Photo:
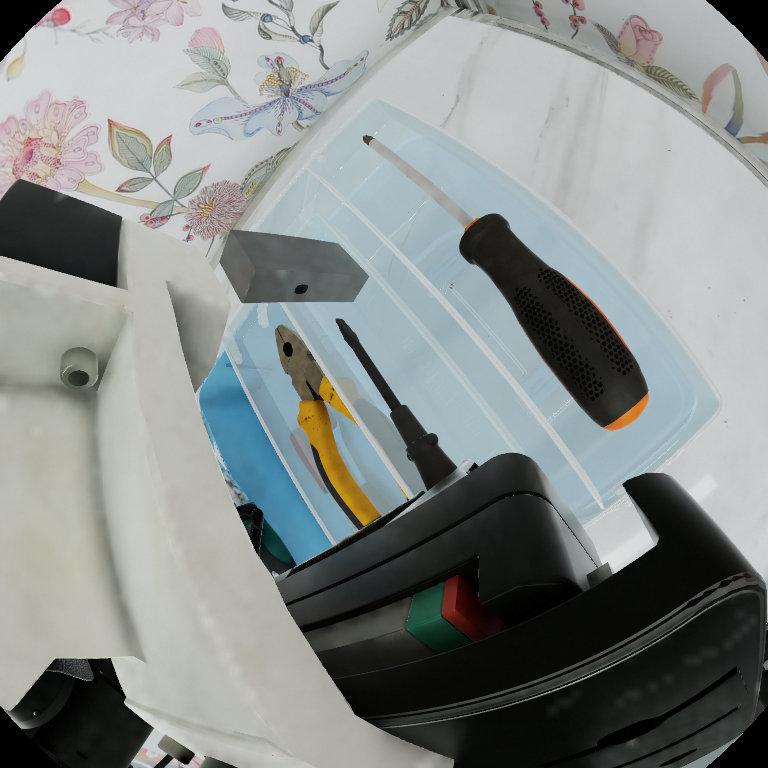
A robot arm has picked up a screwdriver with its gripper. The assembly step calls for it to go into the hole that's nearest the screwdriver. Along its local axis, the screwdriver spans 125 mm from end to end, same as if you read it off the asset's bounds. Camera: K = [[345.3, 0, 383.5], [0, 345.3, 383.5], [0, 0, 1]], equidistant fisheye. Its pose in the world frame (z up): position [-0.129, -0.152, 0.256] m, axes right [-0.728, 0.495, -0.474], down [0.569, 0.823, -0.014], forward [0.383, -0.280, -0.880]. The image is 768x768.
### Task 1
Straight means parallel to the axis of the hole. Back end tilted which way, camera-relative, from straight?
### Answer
Toward the camera.

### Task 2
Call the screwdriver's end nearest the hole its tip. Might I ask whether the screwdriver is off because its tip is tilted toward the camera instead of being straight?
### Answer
No

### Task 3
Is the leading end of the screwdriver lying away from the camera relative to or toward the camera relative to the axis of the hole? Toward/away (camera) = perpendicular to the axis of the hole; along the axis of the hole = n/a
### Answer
away

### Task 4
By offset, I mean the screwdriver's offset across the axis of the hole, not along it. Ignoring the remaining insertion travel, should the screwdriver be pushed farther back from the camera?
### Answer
No.

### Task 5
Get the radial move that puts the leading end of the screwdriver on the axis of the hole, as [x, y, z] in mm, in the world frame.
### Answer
[1.8, 0.2, 9.1]

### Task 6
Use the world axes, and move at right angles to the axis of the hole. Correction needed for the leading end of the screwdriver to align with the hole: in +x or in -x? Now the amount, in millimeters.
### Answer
+x, 2 mm

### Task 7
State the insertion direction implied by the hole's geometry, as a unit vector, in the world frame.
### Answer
[0.12, -0.99, 0.00]

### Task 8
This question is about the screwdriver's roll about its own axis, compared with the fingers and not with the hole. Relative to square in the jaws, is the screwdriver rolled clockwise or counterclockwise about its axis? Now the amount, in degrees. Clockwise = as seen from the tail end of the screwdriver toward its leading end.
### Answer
Hard to tell from this view: somewhere between 6° clockwise and 24° counterclockwise. I'd look again from closer, or from another side.

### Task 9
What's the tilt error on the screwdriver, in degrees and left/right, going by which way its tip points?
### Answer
4° right

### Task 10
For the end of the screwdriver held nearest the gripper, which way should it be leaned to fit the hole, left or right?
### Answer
right

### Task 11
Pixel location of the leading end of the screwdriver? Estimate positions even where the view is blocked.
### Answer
(338, 319)

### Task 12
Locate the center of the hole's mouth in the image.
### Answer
(301, 289)

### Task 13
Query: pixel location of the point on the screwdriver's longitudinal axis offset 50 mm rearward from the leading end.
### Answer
(399, 412)

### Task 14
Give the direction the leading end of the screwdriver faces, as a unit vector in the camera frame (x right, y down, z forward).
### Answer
[-0.51, -0.78, 0.37]

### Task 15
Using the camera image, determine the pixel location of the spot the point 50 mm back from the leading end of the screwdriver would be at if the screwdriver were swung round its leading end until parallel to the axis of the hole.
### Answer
(408, 408)

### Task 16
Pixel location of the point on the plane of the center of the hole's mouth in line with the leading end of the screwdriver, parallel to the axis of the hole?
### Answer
(316, 290)
